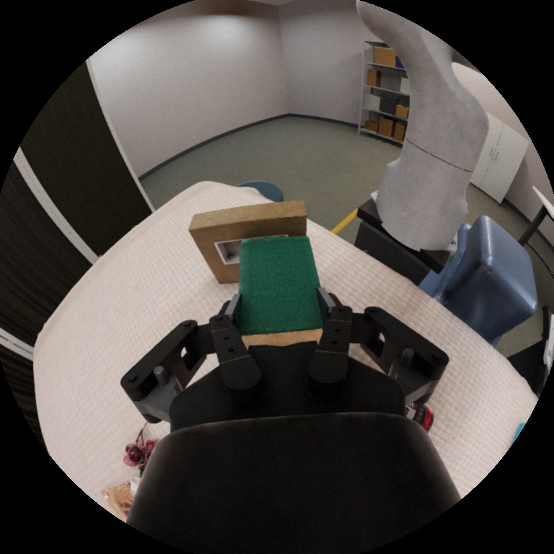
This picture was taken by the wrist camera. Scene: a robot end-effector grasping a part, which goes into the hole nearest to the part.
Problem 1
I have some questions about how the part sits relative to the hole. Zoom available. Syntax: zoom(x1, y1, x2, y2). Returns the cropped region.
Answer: zoom(150, 160, 370, 380)
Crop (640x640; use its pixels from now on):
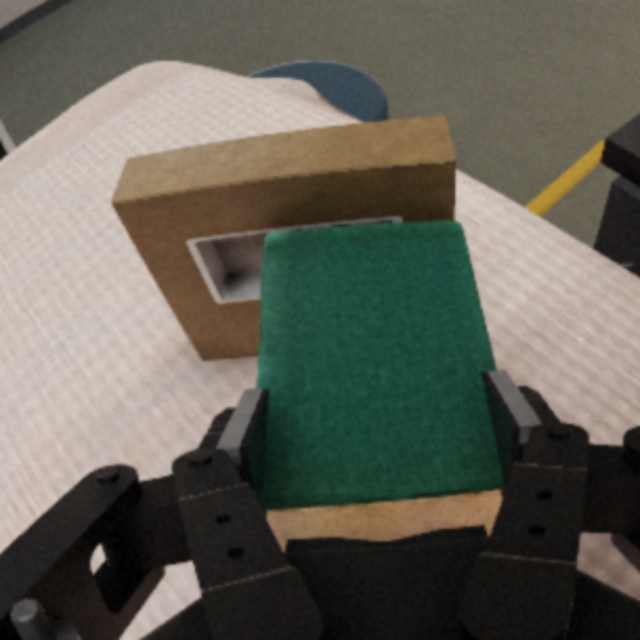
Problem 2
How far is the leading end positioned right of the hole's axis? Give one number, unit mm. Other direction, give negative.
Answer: 23.1
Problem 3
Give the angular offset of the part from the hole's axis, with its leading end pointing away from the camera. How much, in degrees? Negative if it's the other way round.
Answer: 7
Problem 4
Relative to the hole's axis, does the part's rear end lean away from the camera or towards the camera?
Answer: Towards
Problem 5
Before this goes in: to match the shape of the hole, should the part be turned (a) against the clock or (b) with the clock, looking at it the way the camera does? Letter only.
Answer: a
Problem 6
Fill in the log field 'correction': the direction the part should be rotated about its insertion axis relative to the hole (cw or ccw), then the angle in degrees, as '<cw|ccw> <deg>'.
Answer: ccw 3
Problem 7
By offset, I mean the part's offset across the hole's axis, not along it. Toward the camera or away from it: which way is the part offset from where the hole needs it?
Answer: Toward
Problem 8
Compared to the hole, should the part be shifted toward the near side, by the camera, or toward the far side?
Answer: Toward the far side, 7.2 mm.
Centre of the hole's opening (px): (300, 262)
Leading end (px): (364, 256)
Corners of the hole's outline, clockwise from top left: (194, 241), (393, 219), (399, 283), (221, 300)
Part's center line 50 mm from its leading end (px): (373, 369)
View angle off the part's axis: 41°
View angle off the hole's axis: 48°
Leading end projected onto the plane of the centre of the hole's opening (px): (364, 249)
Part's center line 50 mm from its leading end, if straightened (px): (371, 380)
